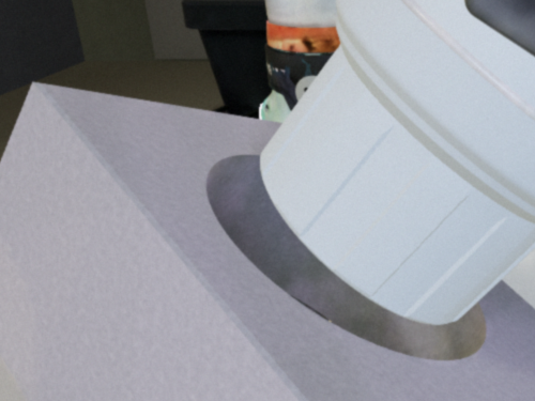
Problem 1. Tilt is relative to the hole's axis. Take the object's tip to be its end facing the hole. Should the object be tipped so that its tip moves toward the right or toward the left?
Its tip should move toward the right.

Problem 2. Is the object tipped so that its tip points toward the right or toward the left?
Its tip points toward the left.

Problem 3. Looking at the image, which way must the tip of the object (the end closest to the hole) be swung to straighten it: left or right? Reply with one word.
right
